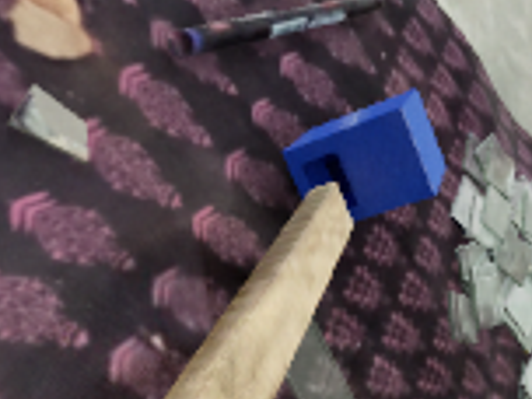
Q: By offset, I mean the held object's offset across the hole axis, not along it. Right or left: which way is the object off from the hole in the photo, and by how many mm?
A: Right, 5.7 mm
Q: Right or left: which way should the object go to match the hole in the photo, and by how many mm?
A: Left, 5.7 mm
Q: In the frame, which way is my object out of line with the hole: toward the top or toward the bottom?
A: bottom
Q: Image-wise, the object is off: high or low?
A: Low
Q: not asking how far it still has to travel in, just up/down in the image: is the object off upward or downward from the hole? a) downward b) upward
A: a
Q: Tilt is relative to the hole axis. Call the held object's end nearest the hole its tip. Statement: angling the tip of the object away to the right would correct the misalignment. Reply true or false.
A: true
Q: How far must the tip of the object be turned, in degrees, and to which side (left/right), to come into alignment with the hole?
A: 2 degrees, right
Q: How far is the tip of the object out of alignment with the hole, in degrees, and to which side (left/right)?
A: 2 degrees, left
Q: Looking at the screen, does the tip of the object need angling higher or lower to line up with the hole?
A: Lower
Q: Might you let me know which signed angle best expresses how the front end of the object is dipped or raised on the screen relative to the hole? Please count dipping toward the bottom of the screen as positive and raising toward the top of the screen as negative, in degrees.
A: -2°
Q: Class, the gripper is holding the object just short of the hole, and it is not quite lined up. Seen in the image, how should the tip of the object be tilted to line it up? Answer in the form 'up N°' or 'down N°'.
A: down 2°
